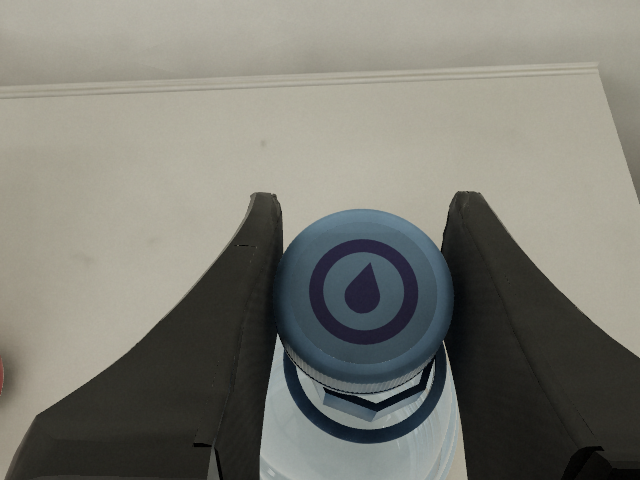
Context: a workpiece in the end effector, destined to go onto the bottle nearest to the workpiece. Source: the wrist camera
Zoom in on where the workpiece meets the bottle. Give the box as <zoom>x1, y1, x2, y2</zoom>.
<zoom>240, 180, 540, 480</zoom>
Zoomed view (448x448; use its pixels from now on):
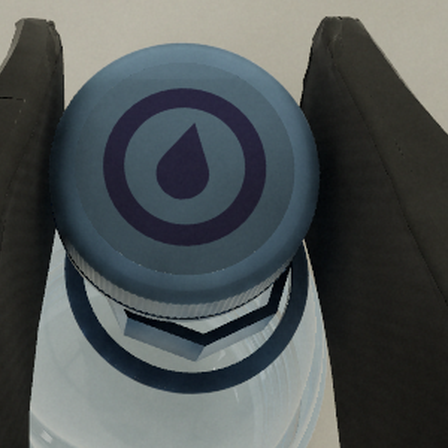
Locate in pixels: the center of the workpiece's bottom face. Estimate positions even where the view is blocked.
(179, 193)
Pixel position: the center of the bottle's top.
(196, 242)
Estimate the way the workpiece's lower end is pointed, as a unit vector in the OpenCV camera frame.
[0.01, 0.33, 0.94]
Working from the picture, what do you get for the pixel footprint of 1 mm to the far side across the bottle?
7.7
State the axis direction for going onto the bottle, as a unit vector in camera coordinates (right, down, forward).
[-0.04, 0.43, 0.90]
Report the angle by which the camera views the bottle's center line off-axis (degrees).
18°
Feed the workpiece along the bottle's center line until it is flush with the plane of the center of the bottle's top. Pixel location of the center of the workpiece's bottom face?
(177, 202)
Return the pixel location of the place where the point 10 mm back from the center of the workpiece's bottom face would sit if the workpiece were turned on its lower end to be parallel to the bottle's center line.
(187, 164)
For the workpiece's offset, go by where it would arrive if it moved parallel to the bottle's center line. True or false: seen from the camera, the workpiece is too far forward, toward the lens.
False
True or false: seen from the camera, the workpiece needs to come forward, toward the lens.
True
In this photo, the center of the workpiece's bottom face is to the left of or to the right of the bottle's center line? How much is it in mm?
left, 3.8 mm
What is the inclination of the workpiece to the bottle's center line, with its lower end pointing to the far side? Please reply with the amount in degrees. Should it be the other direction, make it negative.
6
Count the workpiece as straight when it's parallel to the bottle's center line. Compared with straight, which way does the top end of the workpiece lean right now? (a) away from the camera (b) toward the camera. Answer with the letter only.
b
